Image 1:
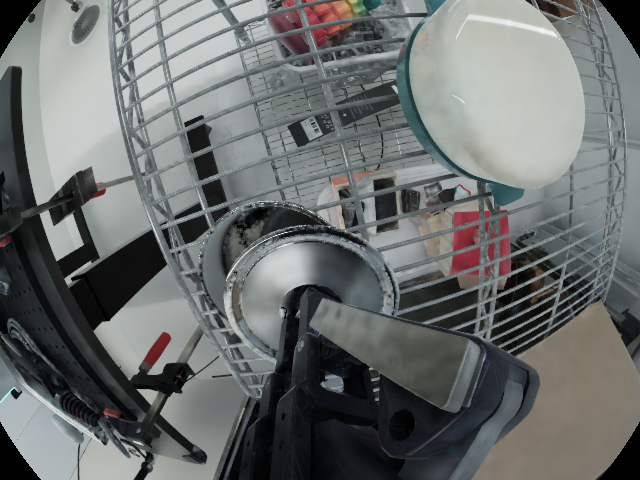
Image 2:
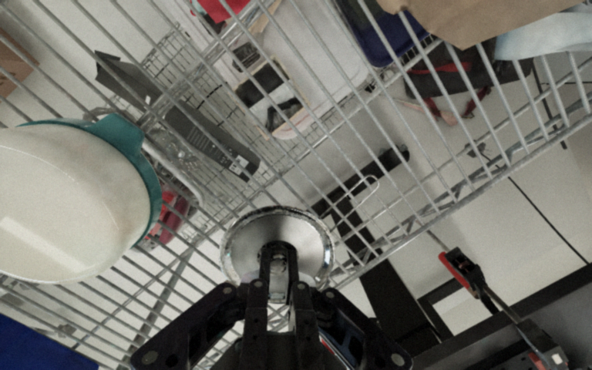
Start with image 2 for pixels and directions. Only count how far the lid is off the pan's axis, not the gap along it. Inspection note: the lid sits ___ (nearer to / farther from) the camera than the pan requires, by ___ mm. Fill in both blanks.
Nearer to, 24.2 mm
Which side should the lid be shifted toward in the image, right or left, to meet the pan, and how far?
Right, 3.6 mm
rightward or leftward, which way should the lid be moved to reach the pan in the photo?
rightward
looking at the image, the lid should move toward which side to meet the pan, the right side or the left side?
the right side
